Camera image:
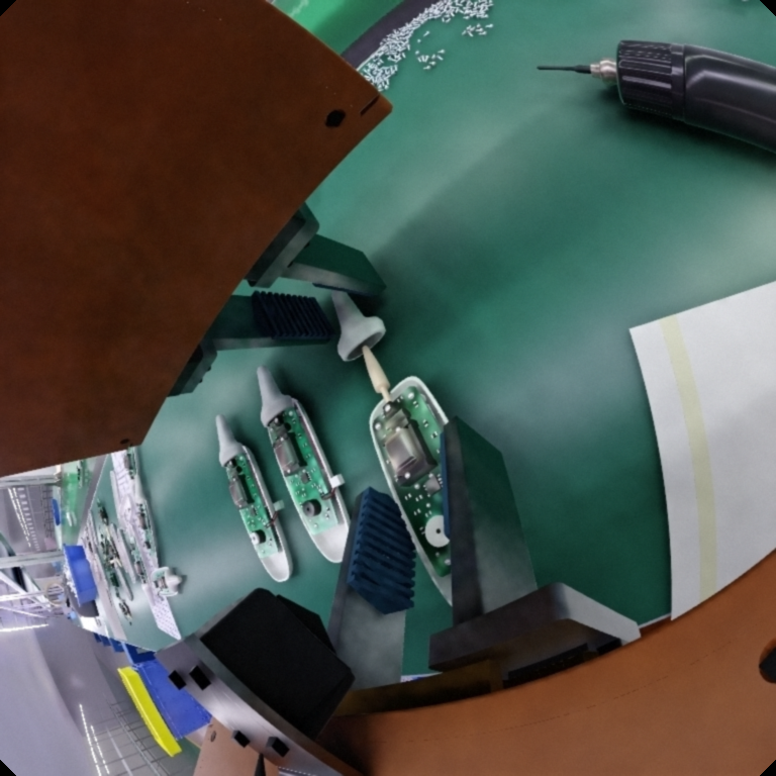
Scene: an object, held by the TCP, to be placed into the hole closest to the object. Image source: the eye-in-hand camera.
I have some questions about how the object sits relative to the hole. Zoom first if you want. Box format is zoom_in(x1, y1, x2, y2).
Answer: zoom_in(330, 300, 440, 410)
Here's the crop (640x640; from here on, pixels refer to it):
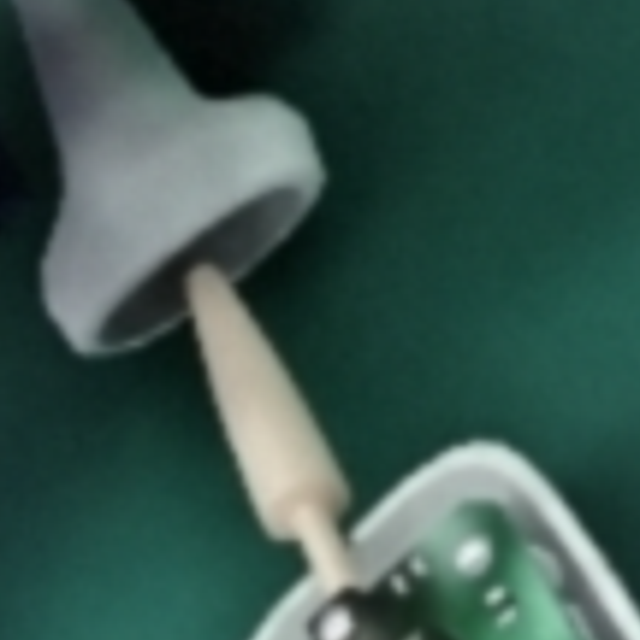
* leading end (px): (201, 277)
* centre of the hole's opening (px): (198, 267)
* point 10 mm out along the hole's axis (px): (250, 372)
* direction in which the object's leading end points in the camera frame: [-0.34, -0.74, 0.58]
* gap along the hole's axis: 1.4 mm
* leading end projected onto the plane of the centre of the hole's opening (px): (194, 263)
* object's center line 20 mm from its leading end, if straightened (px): (310, 495)
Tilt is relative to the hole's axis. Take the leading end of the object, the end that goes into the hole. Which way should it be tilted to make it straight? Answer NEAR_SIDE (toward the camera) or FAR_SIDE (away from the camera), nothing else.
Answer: NEAR_SIDE
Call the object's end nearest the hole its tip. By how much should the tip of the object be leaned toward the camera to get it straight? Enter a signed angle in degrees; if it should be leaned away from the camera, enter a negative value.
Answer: 18°
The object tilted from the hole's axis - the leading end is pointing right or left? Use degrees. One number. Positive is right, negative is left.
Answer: 1
